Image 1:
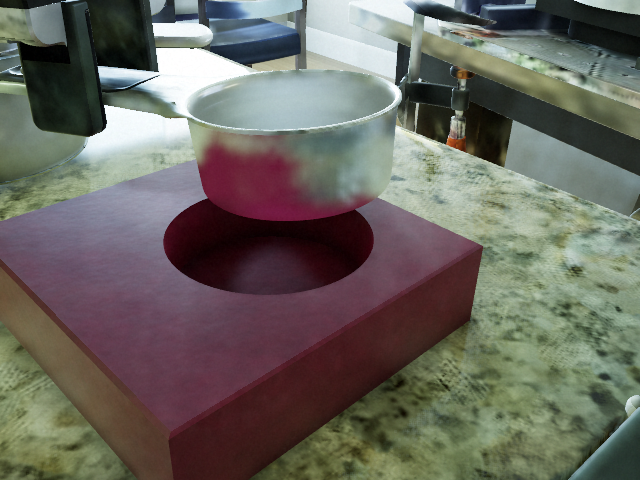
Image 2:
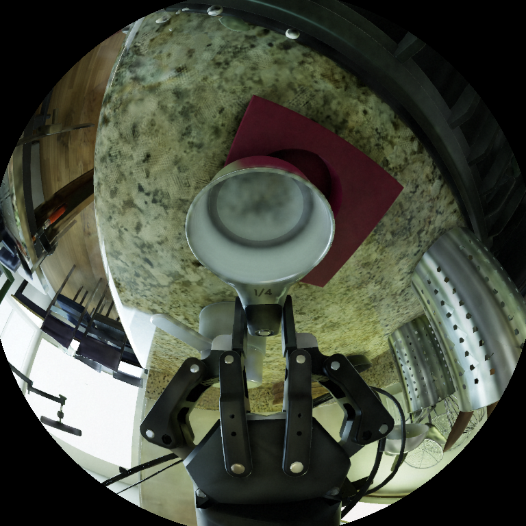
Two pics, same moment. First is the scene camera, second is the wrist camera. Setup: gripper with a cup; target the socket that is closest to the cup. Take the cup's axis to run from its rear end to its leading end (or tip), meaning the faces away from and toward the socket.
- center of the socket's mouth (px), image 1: [269, 233]
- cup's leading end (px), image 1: [297, 182]
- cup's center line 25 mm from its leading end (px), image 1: [291, 98]
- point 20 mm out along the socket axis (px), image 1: [268, 167]
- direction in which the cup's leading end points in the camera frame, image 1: [0.04, 0.88, 0.47]
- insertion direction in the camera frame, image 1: [-0.03, 0.86, 0.51]
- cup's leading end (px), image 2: [260, 207]
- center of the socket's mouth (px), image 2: [292, 201]
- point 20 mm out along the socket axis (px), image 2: [299, 219]
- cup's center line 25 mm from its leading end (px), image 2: [260, 240]
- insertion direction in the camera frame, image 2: [-0.03, -0.68, 0.73]
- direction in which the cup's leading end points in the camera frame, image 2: [-0.02, -0.74, 0.67]
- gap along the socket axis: 8.0 mm
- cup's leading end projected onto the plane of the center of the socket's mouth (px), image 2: [259, 200]
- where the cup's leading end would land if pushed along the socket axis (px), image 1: [297, 207]

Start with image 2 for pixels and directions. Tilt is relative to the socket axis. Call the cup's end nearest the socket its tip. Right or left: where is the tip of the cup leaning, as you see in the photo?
right

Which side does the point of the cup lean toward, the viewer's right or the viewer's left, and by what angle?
The viewer's right, 2.2°

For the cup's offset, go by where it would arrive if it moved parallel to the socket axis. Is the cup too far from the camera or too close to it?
Too close to the camera, by 4.4 mm.

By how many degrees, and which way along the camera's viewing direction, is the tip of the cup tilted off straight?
4.4° toward the camera

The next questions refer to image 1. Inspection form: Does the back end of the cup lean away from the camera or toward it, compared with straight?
The back end leans 3.1° away from the camera.

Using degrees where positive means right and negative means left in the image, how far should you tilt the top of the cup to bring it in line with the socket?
3.9°

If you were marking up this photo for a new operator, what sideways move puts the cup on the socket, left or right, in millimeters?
Left, 7.8 mm
